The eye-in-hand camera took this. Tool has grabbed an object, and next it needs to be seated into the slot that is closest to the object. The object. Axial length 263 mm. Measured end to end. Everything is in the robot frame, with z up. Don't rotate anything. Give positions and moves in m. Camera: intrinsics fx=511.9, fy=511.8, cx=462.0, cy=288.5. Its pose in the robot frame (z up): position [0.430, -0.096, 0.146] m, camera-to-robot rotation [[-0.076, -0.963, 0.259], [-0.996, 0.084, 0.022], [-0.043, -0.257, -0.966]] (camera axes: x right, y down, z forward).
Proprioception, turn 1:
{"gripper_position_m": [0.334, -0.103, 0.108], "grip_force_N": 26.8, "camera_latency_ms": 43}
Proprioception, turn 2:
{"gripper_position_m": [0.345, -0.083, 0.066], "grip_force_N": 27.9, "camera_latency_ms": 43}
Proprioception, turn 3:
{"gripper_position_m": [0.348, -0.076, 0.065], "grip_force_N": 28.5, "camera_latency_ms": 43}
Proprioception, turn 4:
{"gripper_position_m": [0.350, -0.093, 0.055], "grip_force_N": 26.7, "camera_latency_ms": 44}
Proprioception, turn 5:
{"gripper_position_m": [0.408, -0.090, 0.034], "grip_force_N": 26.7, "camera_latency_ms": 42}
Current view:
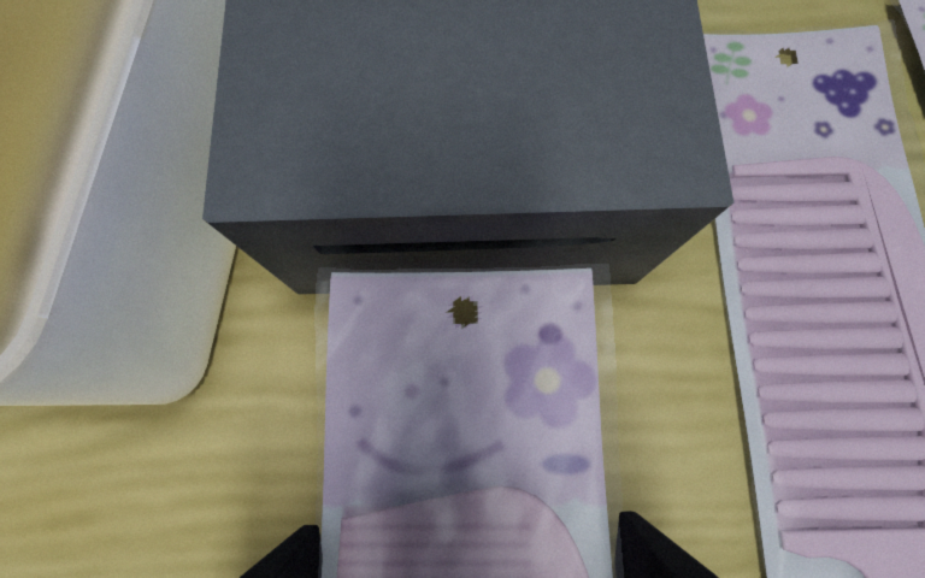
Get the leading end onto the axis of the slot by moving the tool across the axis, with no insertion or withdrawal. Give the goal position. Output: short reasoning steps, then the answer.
Now at [0.408, -0.090, 0.034]
Move by [0.000, -0.001, 0.003]
x: 0.408 + 0.000 = 0.408
y: -0.090 - 0.001 = -0.091
z: 0.034 + 0.003 = 0.037
=> [0.408, -0.091, 0.037]

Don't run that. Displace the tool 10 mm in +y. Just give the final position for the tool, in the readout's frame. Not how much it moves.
[0.408, -0.080, 0.034]
